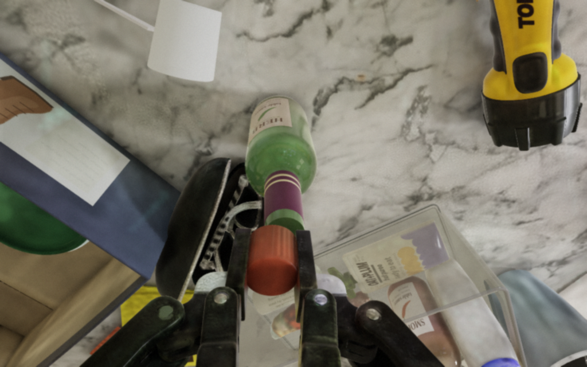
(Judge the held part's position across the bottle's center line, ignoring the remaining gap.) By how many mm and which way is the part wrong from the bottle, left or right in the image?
6.2 mm left
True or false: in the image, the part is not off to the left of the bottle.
False
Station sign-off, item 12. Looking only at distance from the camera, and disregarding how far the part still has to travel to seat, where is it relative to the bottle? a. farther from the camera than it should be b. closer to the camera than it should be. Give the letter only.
b
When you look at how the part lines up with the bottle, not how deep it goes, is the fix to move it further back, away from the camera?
Yes
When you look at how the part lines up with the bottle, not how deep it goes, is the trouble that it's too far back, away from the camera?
No
